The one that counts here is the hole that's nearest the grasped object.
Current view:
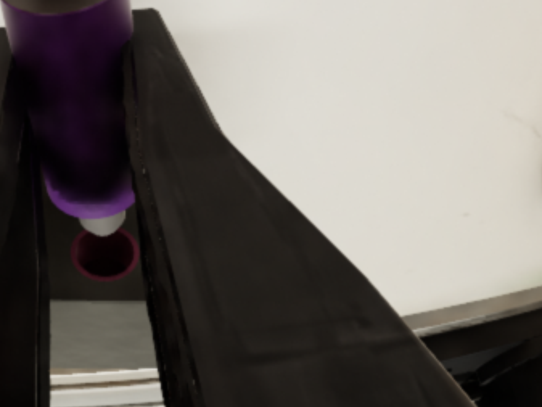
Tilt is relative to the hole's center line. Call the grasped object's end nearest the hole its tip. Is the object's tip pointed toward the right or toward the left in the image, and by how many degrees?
Toward the right, 6°

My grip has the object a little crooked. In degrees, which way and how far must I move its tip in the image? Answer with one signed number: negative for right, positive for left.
6°

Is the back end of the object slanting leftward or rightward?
It slants leftward.

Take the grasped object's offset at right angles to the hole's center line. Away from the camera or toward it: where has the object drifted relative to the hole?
Away from it

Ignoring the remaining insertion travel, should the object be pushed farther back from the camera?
No.

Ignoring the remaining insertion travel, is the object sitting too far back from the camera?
Yes.
